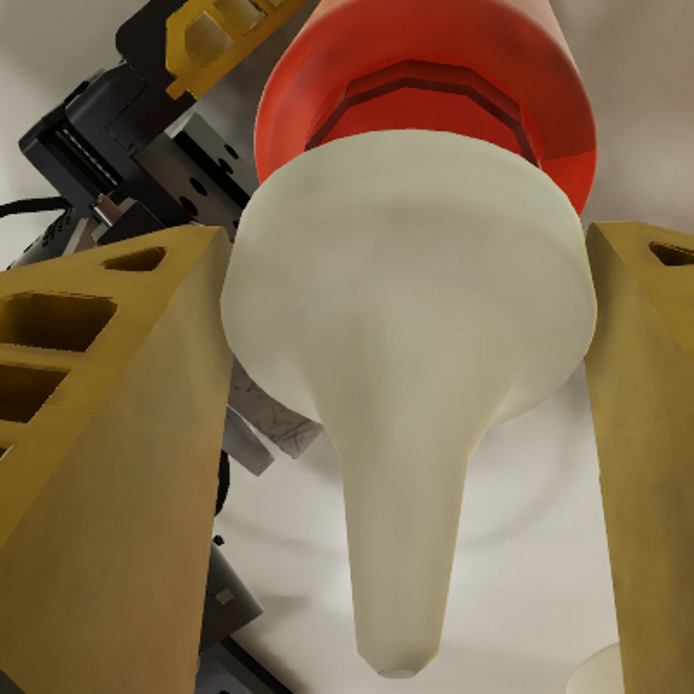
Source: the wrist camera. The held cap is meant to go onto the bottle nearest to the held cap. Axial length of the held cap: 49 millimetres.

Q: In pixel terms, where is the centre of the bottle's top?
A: (419, 192)
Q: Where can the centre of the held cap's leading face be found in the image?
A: (409, 261)
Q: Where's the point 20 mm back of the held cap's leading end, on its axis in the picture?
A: (406, 398)
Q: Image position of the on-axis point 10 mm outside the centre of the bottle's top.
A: (415, 224)
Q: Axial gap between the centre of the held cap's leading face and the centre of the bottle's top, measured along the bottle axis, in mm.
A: 23.4 mm
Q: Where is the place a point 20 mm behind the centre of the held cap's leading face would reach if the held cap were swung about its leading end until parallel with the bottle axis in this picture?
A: (396, 359)
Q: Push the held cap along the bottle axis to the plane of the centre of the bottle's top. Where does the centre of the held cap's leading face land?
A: (420, 180)
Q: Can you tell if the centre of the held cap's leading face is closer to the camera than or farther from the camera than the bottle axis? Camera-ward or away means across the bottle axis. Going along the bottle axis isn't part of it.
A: closer
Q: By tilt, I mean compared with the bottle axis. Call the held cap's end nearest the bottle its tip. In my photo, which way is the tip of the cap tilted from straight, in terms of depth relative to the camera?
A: Toward the camera
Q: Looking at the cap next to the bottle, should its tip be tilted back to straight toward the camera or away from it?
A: Its tip should be tilted back away from the camera.
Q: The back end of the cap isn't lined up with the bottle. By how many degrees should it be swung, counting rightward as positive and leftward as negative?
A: -4.4°
